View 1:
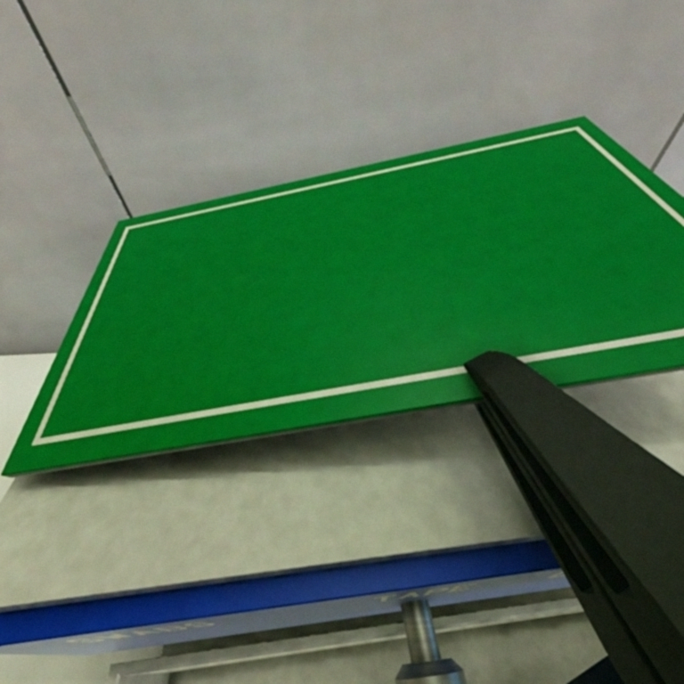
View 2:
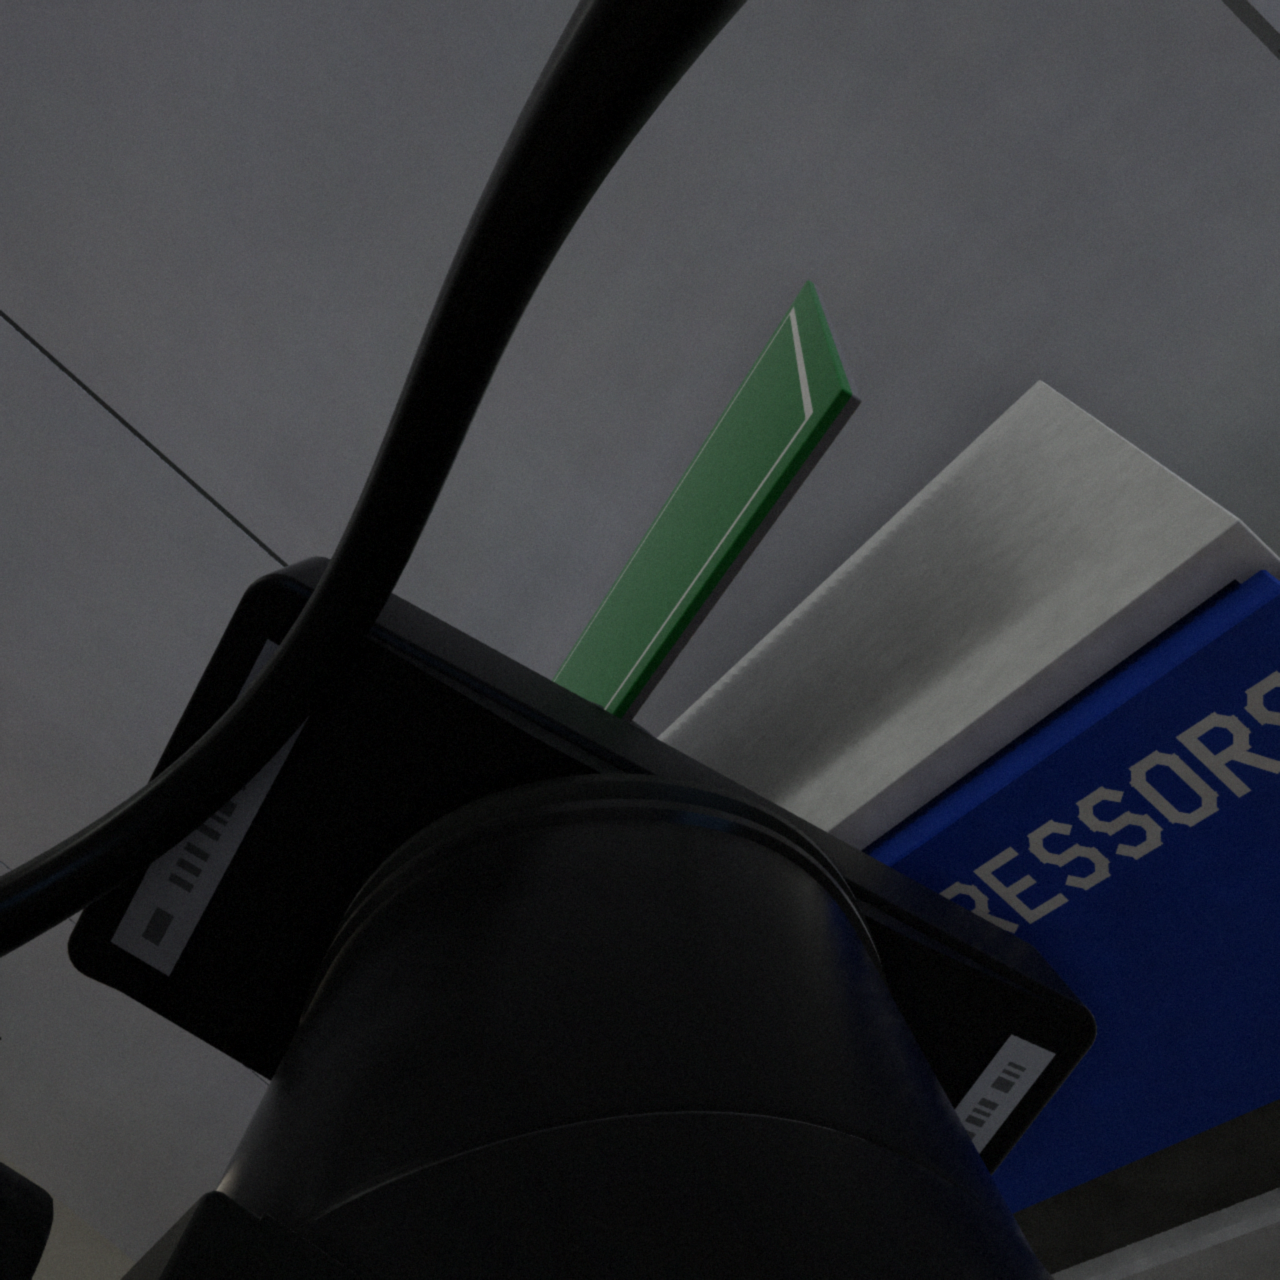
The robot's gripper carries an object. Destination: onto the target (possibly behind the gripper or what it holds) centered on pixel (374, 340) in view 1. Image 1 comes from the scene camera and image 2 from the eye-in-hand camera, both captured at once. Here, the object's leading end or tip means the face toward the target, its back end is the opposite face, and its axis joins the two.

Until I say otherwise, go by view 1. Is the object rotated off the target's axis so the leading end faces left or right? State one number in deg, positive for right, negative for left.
7

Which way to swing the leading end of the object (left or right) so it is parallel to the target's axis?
left

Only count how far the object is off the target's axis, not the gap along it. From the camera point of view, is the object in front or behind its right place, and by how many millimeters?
Behind, 6 mm

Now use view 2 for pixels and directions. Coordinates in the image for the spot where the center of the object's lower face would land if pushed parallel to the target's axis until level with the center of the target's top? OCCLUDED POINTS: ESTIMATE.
[677, 782]

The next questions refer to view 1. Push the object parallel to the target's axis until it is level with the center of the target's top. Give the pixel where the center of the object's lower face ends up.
[354, 331]

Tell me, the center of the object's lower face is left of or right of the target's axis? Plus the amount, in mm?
left, 9 mm

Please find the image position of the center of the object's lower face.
[354, 265]

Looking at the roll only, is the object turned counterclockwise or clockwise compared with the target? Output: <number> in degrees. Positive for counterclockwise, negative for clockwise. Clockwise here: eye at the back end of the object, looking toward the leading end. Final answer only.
-1

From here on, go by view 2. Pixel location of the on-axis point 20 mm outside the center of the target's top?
[636, 730]

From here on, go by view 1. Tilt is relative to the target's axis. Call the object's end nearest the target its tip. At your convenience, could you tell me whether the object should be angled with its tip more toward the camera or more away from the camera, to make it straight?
Toward

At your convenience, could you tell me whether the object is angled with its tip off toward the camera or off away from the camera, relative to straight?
Away

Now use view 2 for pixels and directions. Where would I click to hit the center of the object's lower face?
[584, 699]

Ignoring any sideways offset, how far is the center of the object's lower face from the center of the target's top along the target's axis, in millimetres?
36 mm

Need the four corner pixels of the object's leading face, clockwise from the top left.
[819, 287], [863, 401], [353, 1105], [478, 812]

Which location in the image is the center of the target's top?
[690, 779]

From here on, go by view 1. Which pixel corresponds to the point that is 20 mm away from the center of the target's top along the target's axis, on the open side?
[376, 305]
